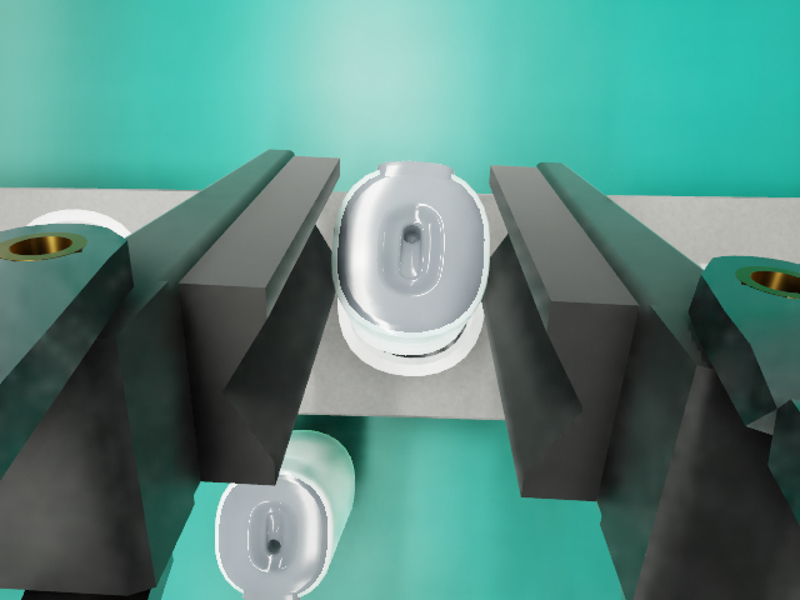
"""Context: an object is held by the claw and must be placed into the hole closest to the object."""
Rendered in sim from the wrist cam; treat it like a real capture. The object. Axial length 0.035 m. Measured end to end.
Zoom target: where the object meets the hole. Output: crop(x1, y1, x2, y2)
crop(210, 160, 500, 450)
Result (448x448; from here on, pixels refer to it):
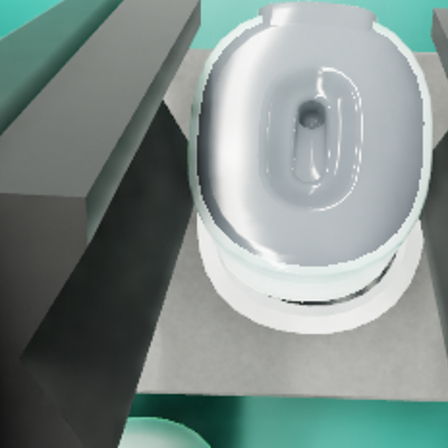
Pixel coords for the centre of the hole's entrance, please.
(311, 209)
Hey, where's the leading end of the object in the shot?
(307, 194)
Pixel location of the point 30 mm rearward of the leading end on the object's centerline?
(310, 148)
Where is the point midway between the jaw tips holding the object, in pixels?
(311, 104)
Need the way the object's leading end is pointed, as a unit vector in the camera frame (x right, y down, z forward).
[0.00, 0.15, 0.99]
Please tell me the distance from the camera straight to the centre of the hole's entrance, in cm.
14.2 cm
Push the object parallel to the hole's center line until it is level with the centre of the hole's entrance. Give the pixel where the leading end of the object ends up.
(308, 194)
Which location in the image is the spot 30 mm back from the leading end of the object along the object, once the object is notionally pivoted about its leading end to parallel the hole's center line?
(298, 195)
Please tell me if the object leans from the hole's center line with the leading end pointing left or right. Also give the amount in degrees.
Left, 2°
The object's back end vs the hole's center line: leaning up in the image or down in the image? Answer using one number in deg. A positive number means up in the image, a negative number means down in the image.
10
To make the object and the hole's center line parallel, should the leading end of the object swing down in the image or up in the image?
Up
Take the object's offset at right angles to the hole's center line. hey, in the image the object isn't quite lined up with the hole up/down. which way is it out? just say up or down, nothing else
up
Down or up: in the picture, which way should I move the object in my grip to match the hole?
down
